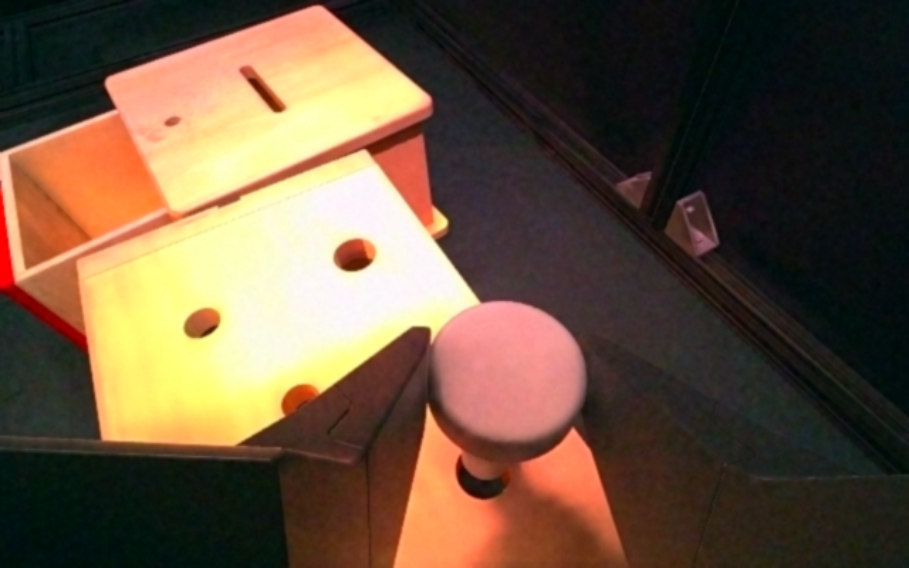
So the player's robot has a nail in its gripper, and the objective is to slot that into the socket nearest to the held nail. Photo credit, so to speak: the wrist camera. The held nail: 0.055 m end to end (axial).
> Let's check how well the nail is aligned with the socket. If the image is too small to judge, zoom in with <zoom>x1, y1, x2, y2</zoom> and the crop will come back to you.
<zoom>410, 370, 590, 550</zoom>
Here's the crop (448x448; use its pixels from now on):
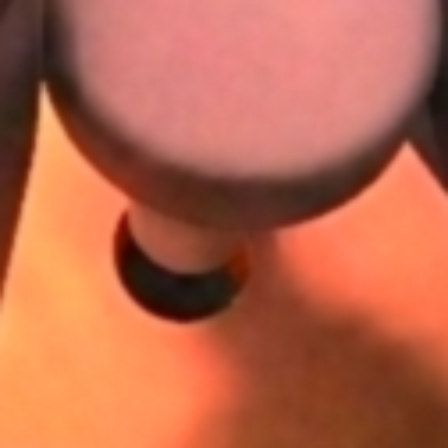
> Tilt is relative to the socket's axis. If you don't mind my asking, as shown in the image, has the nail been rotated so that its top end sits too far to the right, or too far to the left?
Its top end sits 4° too far to the right.
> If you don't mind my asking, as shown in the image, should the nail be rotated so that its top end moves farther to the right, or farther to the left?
Its top end should move 4° farther to the left.
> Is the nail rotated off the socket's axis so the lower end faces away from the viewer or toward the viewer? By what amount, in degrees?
0 degrees
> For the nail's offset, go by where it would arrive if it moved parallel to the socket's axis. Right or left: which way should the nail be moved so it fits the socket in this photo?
left
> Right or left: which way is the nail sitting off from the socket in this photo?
right
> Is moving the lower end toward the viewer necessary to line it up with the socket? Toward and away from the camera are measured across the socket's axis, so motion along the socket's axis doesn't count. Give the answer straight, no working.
Yes
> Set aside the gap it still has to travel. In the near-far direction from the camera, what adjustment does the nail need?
Move it nearer the camera.
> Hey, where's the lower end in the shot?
[188, 211]
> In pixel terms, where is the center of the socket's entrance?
[182, 249]
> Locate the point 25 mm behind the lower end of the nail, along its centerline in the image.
[209, 128]
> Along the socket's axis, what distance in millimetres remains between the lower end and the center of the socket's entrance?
2.4 mm
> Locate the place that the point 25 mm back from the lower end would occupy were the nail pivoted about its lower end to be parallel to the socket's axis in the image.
[189, 129]
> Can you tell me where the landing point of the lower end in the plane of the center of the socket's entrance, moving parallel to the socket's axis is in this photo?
[188, 218]
